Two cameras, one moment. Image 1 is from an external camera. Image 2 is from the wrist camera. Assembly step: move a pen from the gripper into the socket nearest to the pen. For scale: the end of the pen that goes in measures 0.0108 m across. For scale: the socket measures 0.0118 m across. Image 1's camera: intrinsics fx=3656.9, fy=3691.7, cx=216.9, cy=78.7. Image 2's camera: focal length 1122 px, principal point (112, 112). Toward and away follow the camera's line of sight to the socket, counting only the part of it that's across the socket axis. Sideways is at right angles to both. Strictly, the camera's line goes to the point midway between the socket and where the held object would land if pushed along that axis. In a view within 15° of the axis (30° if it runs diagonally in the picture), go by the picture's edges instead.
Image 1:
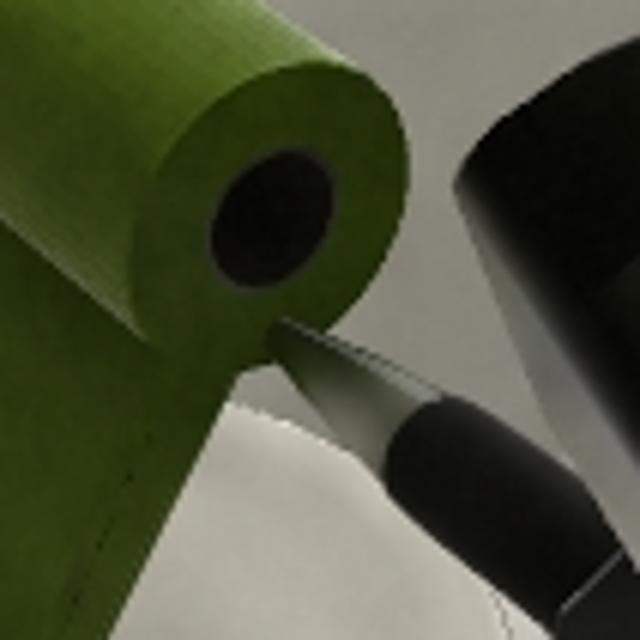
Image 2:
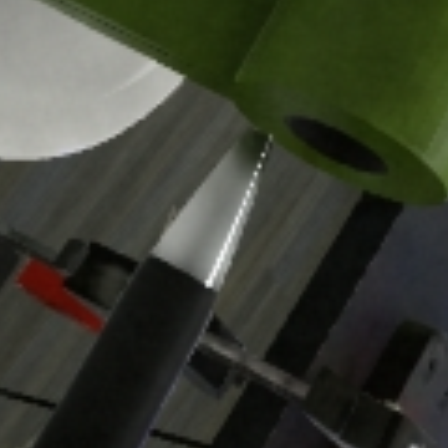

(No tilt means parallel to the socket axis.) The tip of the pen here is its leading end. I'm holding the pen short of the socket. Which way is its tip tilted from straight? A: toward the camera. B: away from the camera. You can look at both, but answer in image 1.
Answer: A
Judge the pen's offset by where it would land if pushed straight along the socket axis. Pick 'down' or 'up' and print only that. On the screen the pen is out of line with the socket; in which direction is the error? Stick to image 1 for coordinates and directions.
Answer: down
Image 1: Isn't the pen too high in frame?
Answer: No
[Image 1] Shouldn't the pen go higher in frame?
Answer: Yes
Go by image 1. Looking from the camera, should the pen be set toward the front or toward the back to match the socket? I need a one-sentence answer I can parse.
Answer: It should be set toward the front.
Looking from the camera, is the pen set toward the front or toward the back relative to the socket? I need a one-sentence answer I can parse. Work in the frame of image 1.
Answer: It is set toward the back.
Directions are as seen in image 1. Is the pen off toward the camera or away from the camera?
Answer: away from the camera
